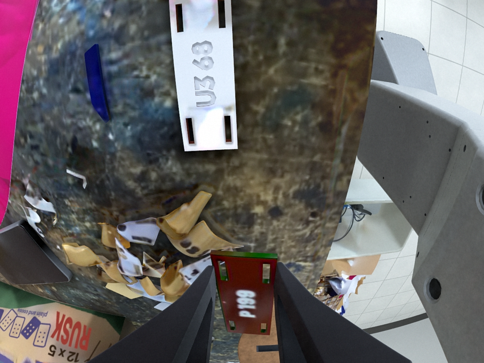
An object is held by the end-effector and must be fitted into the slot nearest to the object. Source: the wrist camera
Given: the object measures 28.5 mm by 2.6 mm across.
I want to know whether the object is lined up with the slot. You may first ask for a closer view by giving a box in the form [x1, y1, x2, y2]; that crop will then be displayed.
[150, 173, 340, 363]
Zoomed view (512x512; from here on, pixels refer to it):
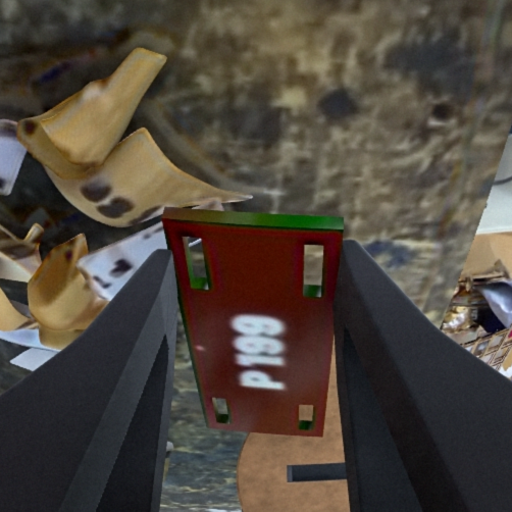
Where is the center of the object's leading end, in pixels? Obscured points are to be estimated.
(264, 428)
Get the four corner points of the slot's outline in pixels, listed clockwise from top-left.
(291, 465), (404, 457), (406, 473), (292, 481)
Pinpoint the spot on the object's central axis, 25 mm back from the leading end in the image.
(262, 383)
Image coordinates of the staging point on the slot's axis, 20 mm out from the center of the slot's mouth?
(354, 444)
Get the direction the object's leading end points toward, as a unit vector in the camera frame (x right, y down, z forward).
[0.04, 0.86, 0.51]
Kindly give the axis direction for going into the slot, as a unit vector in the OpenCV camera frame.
[0.06, 0.86, 0.51]
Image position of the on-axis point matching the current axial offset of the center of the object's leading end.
(355, 439)
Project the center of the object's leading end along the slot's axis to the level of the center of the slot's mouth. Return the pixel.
(268, 460)
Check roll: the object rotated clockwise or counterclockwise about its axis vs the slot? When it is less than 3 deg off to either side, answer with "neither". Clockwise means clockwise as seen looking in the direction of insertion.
Clockwise
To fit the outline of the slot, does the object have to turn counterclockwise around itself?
Yes
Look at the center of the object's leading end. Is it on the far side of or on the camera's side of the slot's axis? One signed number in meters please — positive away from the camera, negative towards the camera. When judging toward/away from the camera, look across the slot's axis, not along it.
0.0027
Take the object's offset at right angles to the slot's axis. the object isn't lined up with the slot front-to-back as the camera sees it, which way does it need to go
forward, toward the camera
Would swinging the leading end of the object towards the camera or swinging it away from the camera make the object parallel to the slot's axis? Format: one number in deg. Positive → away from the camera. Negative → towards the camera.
0
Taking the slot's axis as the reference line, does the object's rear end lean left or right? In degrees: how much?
1 deg right
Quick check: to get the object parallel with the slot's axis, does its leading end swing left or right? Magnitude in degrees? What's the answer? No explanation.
1 deg right
